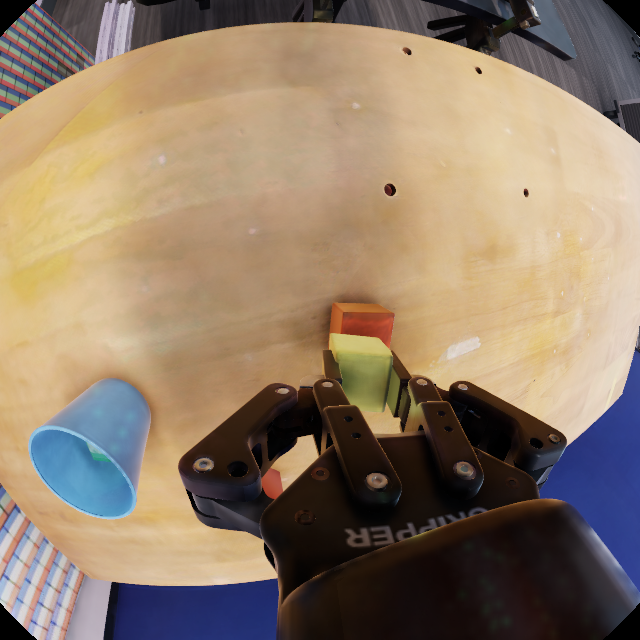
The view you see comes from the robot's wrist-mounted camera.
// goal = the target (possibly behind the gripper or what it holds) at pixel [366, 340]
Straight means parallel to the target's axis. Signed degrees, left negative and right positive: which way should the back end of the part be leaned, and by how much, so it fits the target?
+15.3°
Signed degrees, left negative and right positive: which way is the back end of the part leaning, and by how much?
-15.3°
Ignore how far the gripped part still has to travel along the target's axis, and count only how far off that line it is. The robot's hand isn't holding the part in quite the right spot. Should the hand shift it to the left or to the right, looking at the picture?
It should shift it to the right.
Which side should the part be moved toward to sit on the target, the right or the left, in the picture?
right
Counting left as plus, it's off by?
15.2 mm
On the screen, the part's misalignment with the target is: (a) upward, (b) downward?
(b) downward
